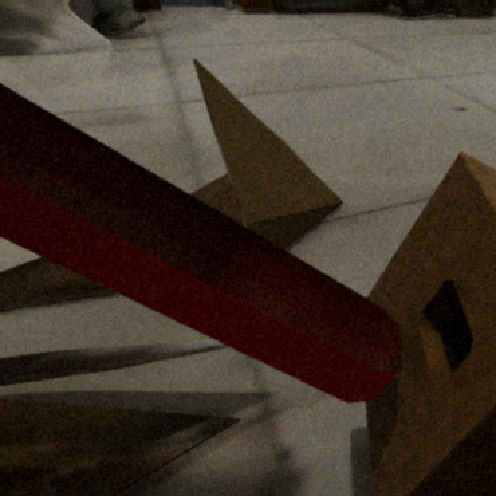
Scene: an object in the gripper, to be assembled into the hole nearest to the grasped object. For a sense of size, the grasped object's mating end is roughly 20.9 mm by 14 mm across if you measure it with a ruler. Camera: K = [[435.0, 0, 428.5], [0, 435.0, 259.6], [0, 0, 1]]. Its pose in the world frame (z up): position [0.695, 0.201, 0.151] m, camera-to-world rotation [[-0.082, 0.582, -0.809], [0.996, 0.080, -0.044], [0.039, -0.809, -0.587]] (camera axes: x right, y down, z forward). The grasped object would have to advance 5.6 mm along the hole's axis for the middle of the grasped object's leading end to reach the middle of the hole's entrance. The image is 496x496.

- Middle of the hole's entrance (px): (442, 330)
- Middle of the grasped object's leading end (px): (388, 365)
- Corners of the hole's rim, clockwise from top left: (450, 273), (476, 345), (434, 395), (416, 319)
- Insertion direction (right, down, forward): [0.84, 0.33, 0.44]
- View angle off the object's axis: 68°
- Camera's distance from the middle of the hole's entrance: 9.4 cm
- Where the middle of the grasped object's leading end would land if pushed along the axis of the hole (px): (409, 370)
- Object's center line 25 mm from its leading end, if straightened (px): (276, 337)

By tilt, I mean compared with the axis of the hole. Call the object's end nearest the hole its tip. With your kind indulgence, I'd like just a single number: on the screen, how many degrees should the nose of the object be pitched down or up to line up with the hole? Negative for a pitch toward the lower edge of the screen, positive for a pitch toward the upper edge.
+13°

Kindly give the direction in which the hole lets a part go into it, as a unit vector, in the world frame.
[-0.23, 0.84, -0.49]

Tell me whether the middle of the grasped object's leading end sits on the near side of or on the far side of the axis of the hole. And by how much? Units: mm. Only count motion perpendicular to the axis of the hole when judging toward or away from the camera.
Far side, 9.6 mm

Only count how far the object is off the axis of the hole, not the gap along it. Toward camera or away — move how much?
9.6 mm toward the camera.

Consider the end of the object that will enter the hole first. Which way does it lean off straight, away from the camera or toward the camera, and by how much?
Toward the camera, 3°

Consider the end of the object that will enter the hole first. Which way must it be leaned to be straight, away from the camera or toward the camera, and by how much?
Away from the camera, 3°

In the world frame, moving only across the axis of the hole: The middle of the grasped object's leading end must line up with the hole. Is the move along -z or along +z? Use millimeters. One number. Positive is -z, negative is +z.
-12.2

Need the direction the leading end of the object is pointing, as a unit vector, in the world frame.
[-0.03, 0.81, -0.59]

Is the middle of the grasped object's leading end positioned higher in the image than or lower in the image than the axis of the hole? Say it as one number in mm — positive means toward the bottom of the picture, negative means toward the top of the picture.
10.2

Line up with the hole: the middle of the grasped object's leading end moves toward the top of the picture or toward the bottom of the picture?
Up
